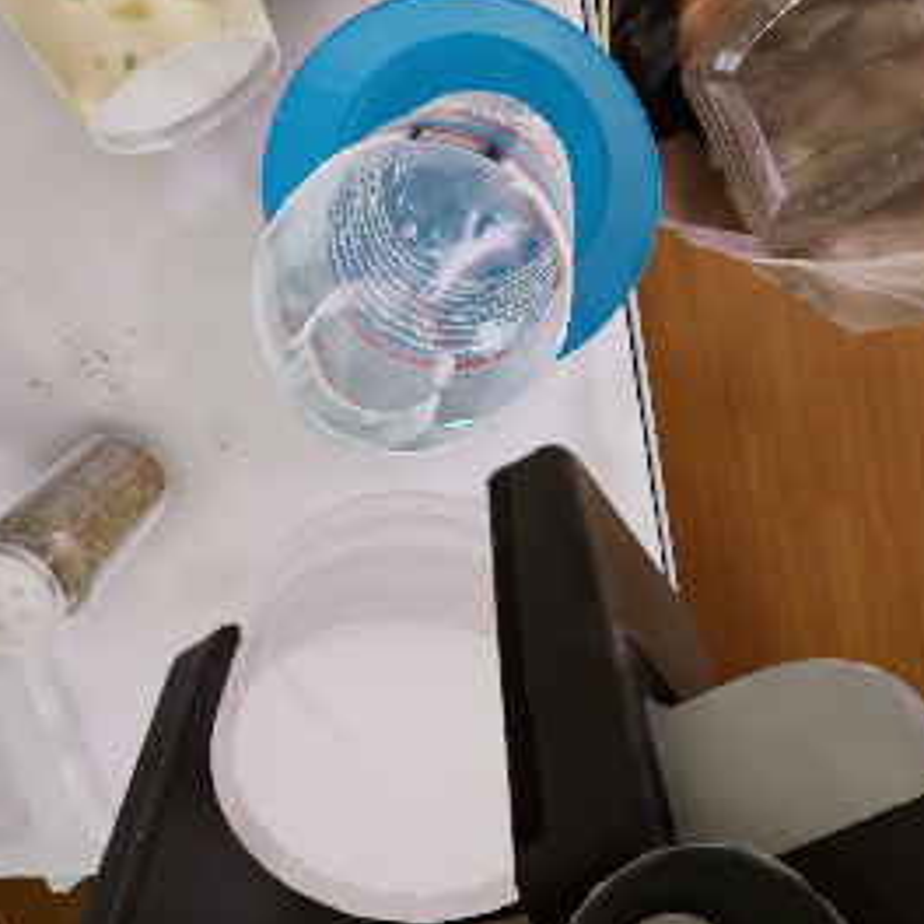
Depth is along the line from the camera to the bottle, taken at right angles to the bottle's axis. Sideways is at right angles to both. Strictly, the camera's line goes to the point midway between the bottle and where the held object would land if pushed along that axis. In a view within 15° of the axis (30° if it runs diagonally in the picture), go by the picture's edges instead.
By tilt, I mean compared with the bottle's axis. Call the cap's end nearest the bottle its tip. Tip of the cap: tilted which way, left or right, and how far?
6° to the left

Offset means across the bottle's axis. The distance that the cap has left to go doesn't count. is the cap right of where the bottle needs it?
yes

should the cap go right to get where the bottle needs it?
no

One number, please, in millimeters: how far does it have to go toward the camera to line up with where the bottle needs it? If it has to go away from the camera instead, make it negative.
-12.3 mm

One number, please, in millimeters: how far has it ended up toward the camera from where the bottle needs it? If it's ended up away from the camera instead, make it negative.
+12.3 mm

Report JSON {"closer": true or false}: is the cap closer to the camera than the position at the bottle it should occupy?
{"closer": true}
